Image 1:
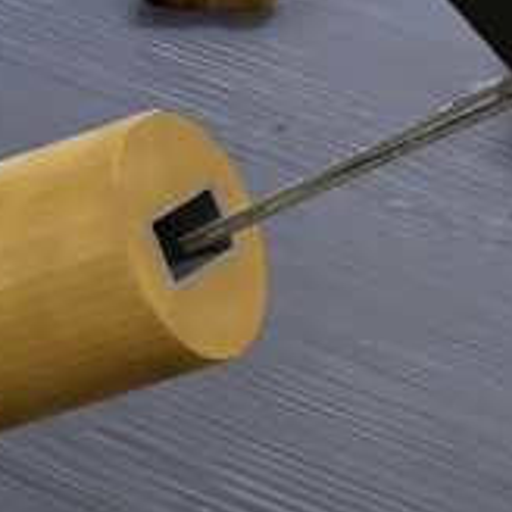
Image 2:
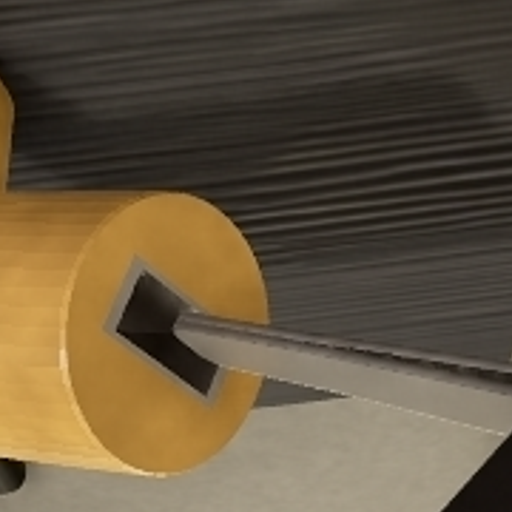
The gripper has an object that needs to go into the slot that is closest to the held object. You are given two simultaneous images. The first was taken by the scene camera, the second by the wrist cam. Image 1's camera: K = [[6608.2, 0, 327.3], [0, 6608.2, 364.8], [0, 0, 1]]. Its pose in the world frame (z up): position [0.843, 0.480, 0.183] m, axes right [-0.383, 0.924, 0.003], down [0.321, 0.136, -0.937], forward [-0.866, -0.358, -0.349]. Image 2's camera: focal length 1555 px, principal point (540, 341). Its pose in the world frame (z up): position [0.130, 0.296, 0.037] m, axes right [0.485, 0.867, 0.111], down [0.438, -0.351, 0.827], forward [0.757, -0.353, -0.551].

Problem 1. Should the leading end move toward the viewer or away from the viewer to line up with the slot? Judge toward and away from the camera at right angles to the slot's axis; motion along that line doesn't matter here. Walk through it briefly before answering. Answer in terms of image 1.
Image 1: leading end at (192, 242), slot at (192, 235)
Image 2: leading end at (190, 336), slot at (175, 334)
Let g be the gap along the axis, d the offset away from image 1's camera, and s the offset downward in image 1
s ≈ 0.7 mm
In image 1 it looks -0.2 mm out along the axis: 0.86 g + 0.52 d = -0.2
In image 2 it looks 1.5 mm out along the axis: 0.71 g - 0.59 d + 0.39 s = 1.5
Solving: g = 0.6 mm, d = -1.4 mm
Final answer: Away

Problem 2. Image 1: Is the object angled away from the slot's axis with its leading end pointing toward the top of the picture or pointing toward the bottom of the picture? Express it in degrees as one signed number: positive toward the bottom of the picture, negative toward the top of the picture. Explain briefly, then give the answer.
Leading end at (192, 242)
30 mm back along its center line: (412, 137)
If it were straight, that would be at (425, 166)
The difference has a component of 31.1 px toward the top of the picture
At about 9.52 px/mm, that's 31.1 / 9.52 = 3.3 mm
Its rear end leans asin(3.3 / 30) = 6° that way, so its leading end points toward the bottom of the picture
Final answer: +6

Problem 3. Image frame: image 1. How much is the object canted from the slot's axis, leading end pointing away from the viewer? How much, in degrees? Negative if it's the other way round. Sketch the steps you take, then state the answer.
If it were straight, the object would be seen about 59° from end-on
It's seen about 58° from end-on
Its rear end leans 59 - 58 = 1° toward the viewer, so its leading end points away from the viewer
Final answer: +1

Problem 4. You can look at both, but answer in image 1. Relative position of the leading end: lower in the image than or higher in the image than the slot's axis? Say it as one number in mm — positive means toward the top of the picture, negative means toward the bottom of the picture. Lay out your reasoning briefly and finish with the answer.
Leading end at (192, 242), slot at (192, 235)
Gap along the axis ≈ 0.6 mm
Pushed straight in, it lands at (188, 243)
Its miss has a component of 6.8 px toward the bottom of the picture
Scale that way ≈ 9.3 px/mm
Offset = 6.8 / 9.3 = 0.7 mm
Final answer: -0.7
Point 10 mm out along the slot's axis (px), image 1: (268, 210)
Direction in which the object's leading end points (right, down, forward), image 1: [-0.78, 0.36, 0.51]
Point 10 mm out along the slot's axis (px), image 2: (251, 338)
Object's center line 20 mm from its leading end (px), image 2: (340, 366)
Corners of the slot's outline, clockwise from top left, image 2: (142, 267), (230, 337), (206, 397), (115, 330)
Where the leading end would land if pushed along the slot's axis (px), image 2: (186, 336)

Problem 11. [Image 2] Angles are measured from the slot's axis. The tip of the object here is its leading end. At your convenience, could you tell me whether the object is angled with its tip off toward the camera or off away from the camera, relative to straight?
Away

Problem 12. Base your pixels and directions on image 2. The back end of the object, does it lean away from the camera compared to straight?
No
